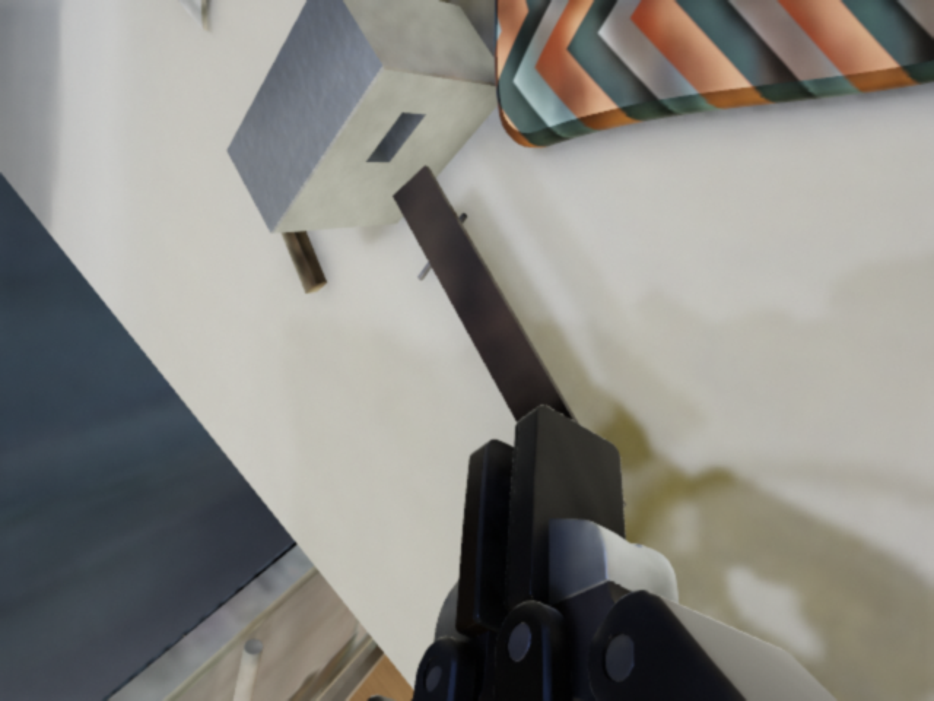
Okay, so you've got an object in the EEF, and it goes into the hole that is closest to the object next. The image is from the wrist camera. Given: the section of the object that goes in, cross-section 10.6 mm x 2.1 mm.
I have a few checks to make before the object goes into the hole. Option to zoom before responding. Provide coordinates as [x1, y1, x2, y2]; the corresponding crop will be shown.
[240, 30, 540, 330]
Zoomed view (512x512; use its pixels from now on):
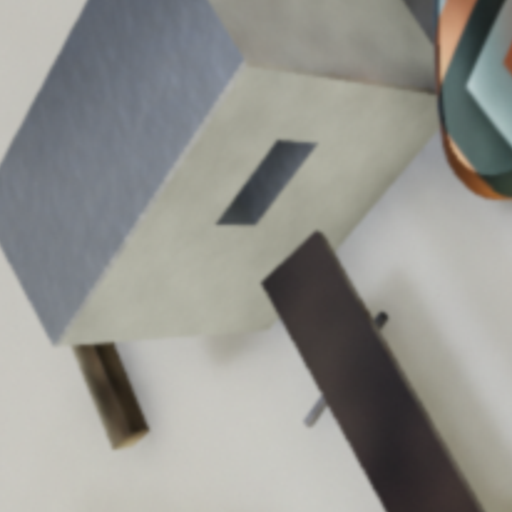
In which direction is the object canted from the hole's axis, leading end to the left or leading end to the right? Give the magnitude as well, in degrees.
Right, 1 degree
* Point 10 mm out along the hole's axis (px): (301, 243)
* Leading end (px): (291, 256)
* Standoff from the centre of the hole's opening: 10.6 mm
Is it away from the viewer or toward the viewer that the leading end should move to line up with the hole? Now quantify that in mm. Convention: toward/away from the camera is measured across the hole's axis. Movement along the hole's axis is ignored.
Toward, 0.5 mm
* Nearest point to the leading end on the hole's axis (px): (303, 247)
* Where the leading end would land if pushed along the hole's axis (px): (253, 194)
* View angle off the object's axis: 62 degrees
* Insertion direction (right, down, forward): [-0.49, -0.85, 0.21]
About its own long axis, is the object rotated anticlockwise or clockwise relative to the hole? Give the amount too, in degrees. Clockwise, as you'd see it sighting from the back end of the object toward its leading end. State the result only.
Clockwise, 19 degrees
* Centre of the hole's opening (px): (265, 184)
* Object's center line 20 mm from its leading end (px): (361, 379)
